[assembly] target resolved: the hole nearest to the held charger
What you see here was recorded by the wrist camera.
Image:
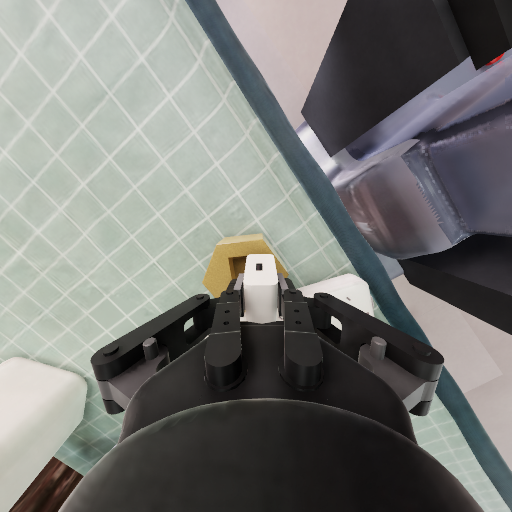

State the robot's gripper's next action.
Swing the held charger's back end 11° to the near side, pivoting on its leading end. Twist it 5° counterclockwise, as seen from its back end. Move the held charger 16.3 mm left and 9.2 mm to the far side. Then slide it straight in.
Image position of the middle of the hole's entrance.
(244, 279)
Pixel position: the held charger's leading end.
(260, 275)
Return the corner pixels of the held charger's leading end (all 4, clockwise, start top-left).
(248, 254), (271, 253), (270, 293), (250, 294)
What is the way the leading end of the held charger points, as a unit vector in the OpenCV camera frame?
[0.02, -0.45, 0.89]
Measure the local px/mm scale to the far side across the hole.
0.8
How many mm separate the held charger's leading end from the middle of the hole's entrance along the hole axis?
Hard to tell at this size: about 0 to 11 mm. A closer look would help.
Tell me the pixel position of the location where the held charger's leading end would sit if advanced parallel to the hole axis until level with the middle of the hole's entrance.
(260, 273)
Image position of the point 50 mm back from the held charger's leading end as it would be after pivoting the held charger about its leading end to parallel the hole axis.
(260, 300)
